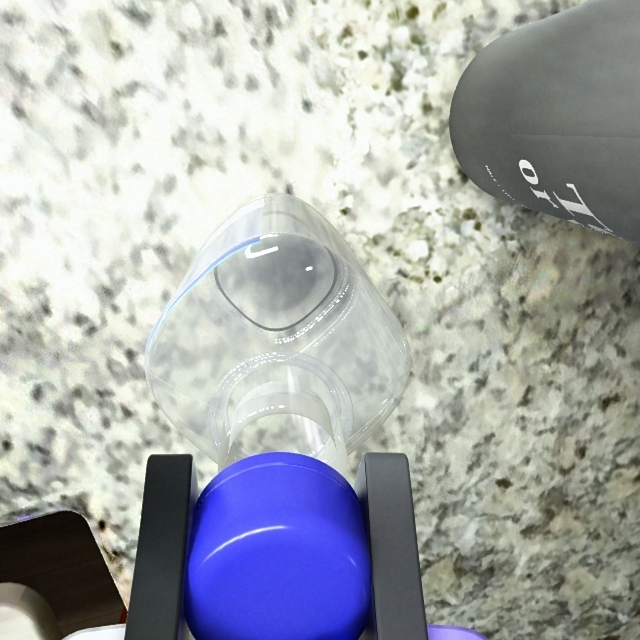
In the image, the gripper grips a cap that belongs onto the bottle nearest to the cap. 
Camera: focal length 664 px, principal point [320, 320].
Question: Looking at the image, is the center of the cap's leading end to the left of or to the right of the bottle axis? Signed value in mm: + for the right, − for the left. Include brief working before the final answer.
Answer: Leading end at [278, 529], bottle at [282, 464]
Gap along the axis ≈ 15.9 mm
Pushed straight on, it lands at [277, 481]
Its miss has a component of 6.1 px to the left
Scale that way ≈ 5.14 px/mm
Offset = 6.1 / 5.14 = 1.2 mm
So: -1.2
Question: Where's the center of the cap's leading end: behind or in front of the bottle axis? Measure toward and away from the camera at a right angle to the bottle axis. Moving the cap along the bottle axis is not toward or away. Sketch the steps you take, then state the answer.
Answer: Leading end at [278, 529], bottle at [282, 464]
Gap along the axis ≈ 15.9 mm
Pushed straight on, it lands at [277, 481]
Its miss has a component of 16.8 px away from the viewer
Scale that way ≈ 4.6 px/mm
Offset = 16.8 / 4.6 = 3.7 mm
So: behind
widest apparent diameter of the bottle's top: 131 px
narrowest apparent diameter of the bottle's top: 117 px
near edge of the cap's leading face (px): [275, 450]
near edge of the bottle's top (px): [281, 404]
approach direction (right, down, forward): [-0.07, -0.28, 0.96]
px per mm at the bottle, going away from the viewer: 4.6
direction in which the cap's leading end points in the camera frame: [-0.08, -0.28, 0.96]
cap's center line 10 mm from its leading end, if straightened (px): [278, 566]
